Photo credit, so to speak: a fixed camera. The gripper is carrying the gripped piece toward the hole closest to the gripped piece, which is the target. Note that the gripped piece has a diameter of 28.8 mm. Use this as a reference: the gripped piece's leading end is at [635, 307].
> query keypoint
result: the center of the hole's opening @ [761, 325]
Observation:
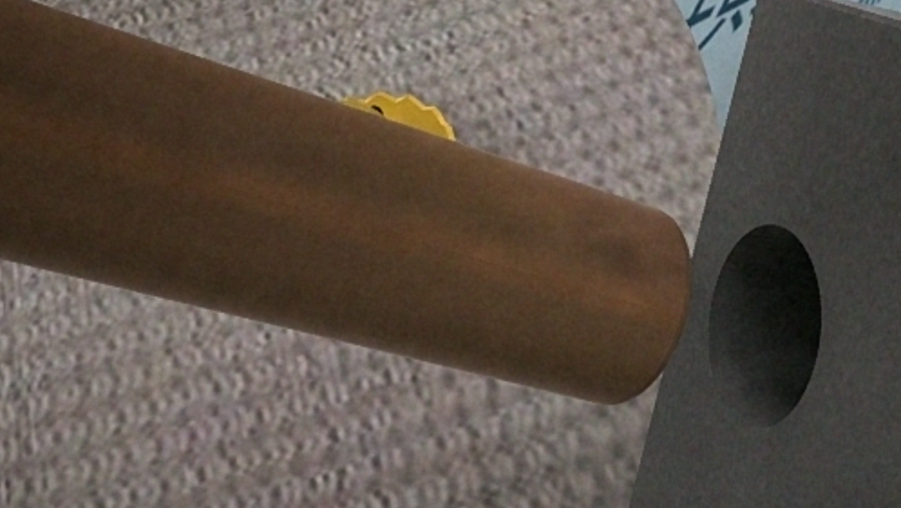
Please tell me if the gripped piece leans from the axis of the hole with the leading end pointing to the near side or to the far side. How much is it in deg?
5° to the far side
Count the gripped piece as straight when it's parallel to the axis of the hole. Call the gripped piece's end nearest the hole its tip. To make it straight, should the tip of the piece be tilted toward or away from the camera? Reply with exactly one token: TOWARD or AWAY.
TOWARD
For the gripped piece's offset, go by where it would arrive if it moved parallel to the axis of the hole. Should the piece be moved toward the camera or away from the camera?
away from the camera
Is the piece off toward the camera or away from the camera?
toward the camera
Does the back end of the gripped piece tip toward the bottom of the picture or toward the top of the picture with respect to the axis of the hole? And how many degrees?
9° up
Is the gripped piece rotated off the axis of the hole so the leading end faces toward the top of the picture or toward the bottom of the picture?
Down
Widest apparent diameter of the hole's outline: 204 px
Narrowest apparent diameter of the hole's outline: 112 px
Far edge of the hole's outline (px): [708, 320]
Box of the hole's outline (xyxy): [708, 224, 821, 428]
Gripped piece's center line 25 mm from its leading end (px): [483, 264]
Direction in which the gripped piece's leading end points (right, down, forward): [0.81, 0.28, 0.51]
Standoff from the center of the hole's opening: 24.8 mm
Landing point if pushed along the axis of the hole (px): [779, 320]
